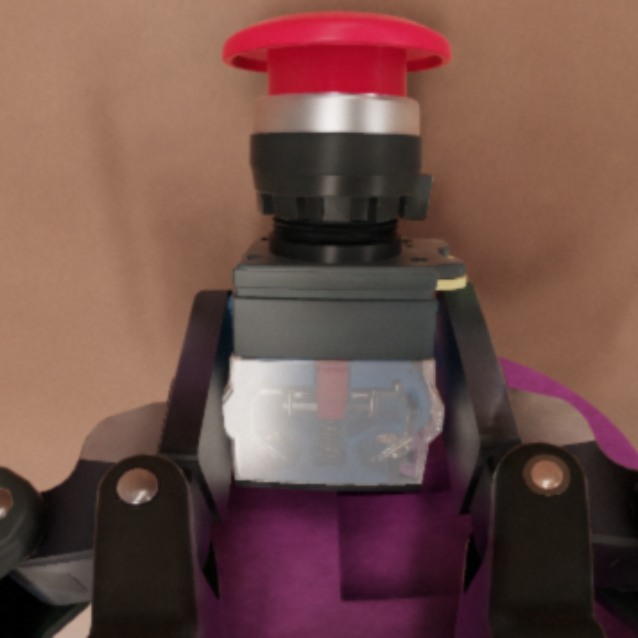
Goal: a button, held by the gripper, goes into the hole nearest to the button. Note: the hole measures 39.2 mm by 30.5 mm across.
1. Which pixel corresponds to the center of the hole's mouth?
x=439, y=524

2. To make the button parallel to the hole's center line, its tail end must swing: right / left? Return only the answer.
Right

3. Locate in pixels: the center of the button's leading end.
x=328, y=454

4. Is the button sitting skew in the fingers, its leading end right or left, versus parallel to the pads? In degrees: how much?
2.5° left

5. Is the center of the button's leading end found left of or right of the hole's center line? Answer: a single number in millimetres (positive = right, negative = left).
-24.6

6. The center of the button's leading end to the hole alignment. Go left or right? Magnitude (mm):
24.6 mm right

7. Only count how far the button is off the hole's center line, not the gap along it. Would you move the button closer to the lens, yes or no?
Yes

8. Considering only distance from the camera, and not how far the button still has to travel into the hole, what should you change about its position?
Move it closer to the camera

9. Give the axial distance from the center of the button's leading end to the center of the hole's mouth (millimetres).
6.5

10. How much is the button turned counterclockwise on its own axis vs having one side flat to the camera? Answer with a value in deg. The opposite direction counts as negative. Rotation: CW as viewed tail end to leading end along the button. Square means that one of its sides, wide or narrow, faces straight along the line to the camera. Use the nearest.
+0.6

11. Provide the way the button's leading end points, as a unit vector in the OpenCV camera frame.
[-0.01, 1.00, 0.09]

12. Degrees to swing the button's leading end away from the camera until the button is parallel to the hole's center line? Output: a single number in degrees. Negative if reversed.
+22.6

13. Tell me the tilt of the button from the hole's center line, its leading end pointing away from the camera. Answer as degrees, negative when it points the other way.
-22.6

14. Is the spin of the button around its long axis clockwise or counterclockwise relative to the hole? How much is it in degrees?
3.1° clockwise

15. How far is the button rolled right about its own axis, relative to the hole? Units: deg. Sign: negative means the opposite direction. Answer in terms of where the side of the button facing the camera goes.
-3.1

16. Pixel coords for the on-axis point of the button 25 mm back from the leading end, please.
x=332, y=337

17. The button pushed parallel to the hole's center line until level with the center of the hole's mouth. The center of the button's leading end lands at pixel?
x=326, y=471

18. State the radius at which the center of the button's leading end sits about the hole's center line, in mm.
25.4
